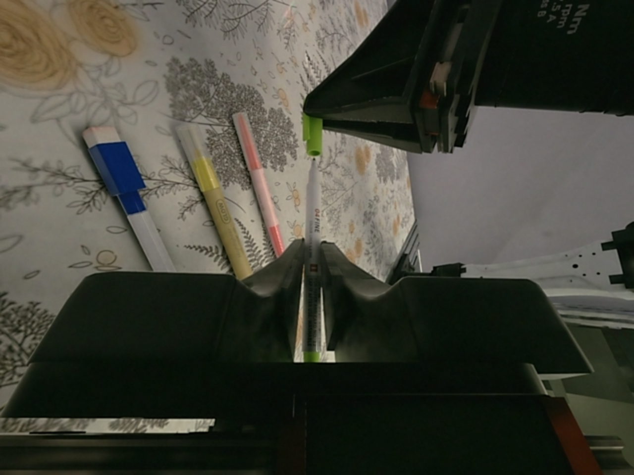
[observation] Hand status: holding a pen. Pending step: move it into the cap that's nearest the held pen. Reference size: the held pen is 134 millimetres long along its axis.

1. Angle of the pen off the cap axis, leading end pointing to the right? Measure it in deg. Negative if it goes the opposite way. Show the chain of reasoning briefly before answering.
Leading end at (314, 157)
50 mm back along its center line: (313, 221)
If it were straight, that would be at (313, 227)
The difference has a component of 0.3 px to the left
At about 1.5 px/mm, that's 0.3 / 1.5 = 0.2 mm
Its back end leans asin(0.2 / 50) = 0° that way
Answer: 0
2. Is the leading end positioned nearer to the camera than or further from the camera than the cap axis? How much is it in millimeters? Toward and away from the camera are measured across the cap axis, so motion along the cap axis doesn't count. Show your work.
Leading end at (314, 157), cap at (314, 153)
Gap along the axis ≈ 4.3 mm
Pushed straight in, it lands at (314, 151)
Its miss has a component of 1.1 px nearer to the camera
Scale that way ≈ 0.6 px/mm
Offset = 1.1 / 0.6 = 1.8 mm
Answer: 1.8 mm nearer
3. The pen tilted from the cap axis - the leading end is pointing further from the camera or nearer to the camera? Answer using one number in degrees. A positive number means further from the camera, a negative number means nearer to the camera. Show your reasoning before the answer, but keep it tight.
If it were straight, the pen would be seen about 67° from end-on
It's seen about 51° from end-on
Its back end leans 67 - 51 = 16° nearer to the camera, so its leading end points further from the camera
Answer: 16
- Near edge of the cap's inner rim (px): (314, 150)
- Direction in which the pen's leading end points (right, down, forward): [0.01, -0.93, 0.37]
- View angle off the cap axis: 66°
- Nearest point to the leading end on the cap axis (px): (314, 158)
